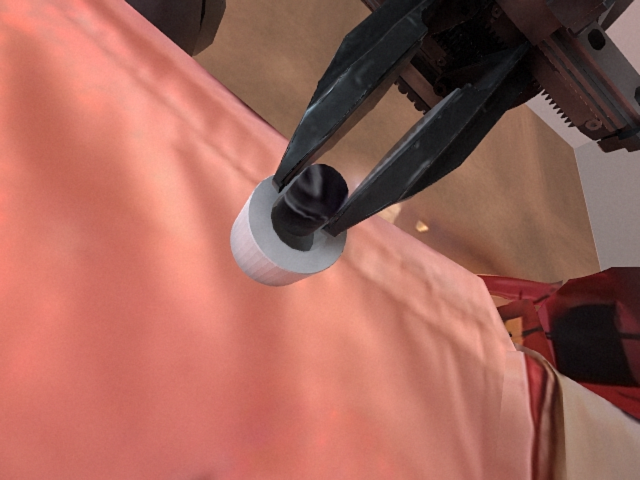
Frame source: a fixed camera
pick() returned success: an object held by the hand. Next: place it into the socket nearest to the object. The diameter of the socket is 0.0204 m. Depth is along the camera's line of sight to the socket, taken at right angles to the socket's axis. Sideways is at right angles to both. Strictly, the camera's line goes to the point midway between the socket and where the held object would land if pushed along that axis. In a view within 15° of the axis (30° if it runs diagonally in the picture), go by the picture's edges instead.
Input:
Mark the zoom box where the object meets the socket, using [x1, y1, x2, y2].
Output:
[210, 150, 330, 270]
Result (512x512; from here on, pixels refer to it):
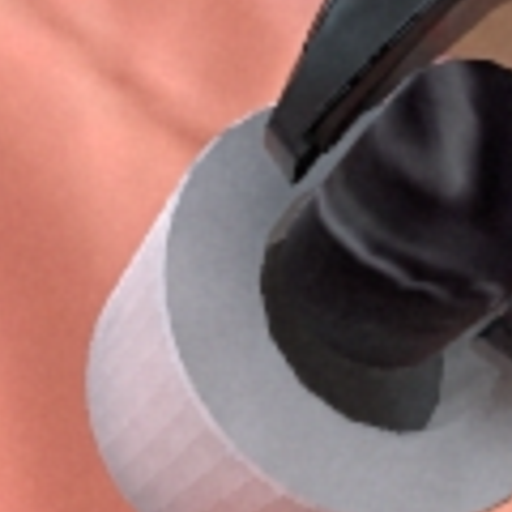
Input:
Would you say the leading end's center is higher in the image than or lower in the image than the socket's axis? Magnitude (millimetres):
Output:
2.2 mm higher
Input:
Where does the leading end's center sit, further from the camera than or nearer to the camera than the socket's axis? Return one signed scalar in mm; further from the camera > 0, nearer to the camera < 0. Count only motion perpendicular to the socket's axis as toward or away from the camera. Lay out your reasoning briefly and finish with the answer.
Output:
Leading end at (375, 276), socket at (392, 300)
Gap along the axis ≈ 1.2 mm
Pushed straight in, it lands at (369, 282)
Its miss has a component of 5.7 px nearer to the camera
Scale that way ≈ 11.26 px/mm
Offset = 5.7 / 11.26 = 0.5 mm
=> -0.5
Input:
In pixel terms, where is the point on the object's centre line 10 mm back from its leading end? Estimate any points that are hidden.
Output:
(437, 215)
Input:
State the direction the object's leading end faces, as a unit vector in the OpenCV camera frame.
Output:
[-0.48, 0.34, 0.81]
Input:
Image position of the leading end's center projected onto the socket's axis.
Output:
(398, 294)
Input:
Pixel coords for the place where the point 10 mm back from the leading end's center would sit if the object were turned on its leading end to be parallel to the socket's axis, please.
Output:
(435, 221)
